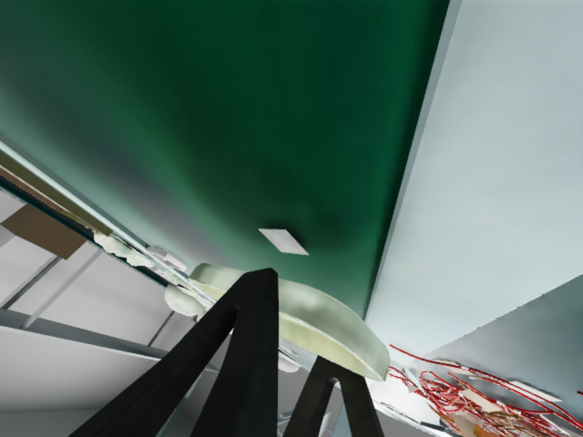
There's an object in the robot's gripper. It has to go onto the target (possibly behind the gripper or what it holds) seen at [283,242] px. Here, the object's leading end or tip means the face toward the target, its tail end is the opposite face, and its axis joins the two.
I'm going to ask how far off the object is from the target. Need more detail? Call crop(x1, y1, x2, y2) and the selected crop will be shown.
crop(130, 147, 420, 437)
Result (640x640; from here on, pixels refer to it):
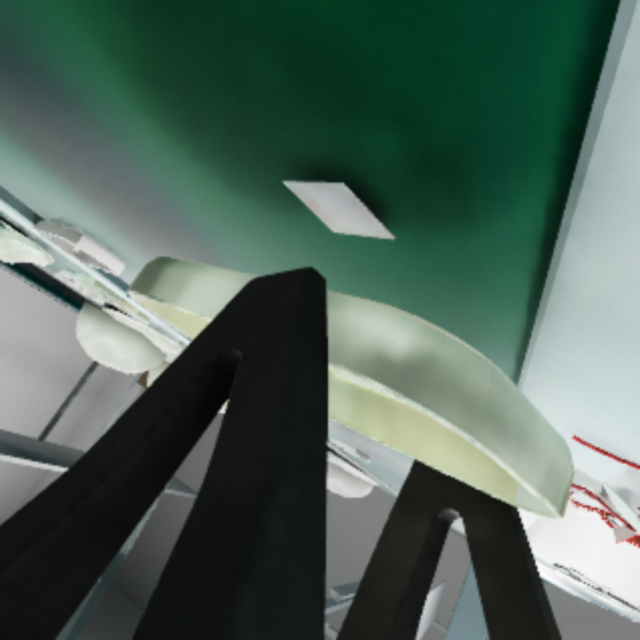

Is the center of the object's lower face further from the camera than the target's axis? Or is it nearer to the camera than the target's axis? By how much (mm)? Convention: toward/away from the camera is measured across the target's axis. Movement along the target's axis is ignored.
nearer, 8 mm

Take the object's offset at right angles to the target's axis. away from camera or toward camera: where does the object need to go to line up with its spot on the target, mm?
away from camera, 8 mm

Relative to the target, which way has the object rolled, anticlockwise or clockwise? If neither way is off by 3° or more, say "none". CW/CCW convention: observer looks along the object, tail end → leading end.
none

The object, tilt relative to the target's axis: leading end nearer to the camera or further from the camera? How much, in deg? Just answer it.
further, 0.5°

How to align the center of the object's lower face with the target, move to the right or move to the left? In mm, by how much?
left, 11 mm

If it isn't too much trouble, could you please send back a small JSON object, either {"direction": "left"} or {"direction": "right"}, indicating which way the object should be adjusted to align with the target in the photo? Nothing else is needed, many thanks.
{"direction": "left"}
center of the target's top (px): [337, 210]
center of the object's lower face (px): [326, 336]
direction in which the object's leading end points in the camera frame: [0.45, -0.75, 0.48]

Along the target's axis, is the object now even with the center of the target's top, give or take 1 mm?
no
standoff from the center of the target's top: 30 mm
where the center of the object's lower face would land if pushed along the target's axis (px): [385, 221]
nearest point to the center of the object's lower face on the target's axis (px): [277, 316]
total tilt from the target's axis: 0.9°
